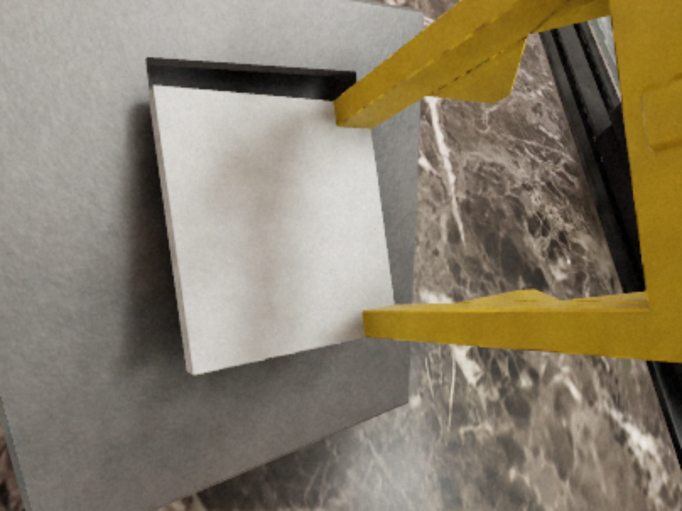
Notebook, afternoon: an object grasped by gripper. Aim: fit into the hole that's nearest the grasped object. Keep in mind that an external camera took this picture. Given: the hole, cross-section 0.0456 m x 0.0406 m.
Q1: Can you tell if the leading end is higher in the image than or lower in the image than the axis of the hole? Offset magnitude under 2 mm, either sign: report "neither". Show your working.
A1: Leading end at (282, 226), hole at (271, 192)
Gap along the axis ≈ 10.2 mm
Pushed straight in, it lands at (258, 217)
Its miss has a component of 28.3 px toward the bottom of the picture
Scale that way ≈ 5.13 px/mm
Offset = 28.3 / 5.13 = 5.5 mm
Answer: lower
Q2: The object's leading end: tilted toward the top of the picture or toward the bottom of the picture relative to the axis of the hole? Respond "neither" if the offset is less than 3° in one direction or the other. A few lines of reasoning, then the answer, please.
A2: Leading end at (282, 226)
50 mm back along its center line: (506, 137)
If it were straight, that would be at (518, 316)
The difference has a component of 163.8 px toward the top of the picture
At about 11.09 px/mm, that's 163.8 / 11.09 = 14.8 mm
Its rear end leans asin(14.8 / 50) = 17° that way, so its leading end points toward the bottom of the picture
Answer: down
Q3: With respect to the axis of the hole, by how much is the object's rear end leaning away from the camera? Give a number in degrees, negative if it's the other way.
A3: -8
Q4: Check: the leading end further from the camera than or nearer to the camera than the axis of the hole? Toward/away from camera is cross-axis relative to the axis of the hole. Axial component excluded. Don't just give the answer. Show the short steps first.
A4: Leading end at (282, 226), hole at (271, 192)
Gap along the axis ≈ 10.2 mm
Pushed straight in, it lands at (258, 217)
Its miss has a component of 5.1 px nearer to the camera
Scale that way ≈ 4.73 px/mm
Offset = 5.1 / 4.73 = 1.1 mm
Answer: nearer
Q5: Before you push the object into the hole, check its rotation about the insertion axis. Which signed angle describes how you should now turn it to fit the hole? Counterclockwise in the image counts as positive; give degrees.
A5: +3°
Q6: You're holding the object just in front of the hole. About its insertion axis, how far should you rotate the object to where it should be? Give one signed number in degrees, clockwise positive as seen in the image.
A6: -3°
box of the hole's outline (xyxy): [145, 56, 356, 323]
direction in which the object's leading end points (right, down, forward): [-0.52, 0.06, 0.85]
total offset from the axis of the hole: 5.6 mm
